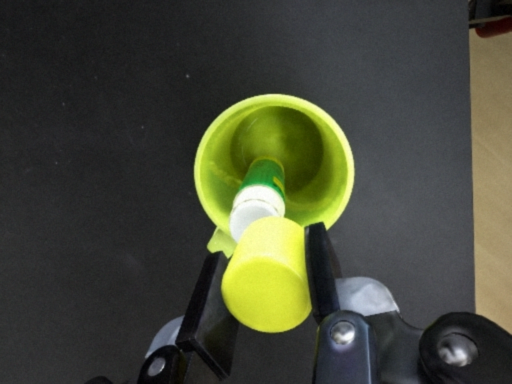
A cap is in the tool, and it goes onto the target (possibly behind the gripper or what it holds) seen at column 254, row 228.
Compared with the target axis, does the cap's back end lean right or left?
Left
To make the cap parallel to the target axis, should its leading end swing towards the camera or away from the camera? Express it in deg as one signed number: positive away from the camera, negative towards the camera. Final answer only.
1
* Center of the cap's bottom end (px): (275, 250)
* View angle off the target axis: 26 degrees
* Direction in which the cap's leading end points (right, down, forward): [0.17, -0.31, 0.93]
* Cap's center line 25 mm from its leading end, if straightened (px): (273, 288)
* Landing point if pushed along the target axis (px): (276, 229)
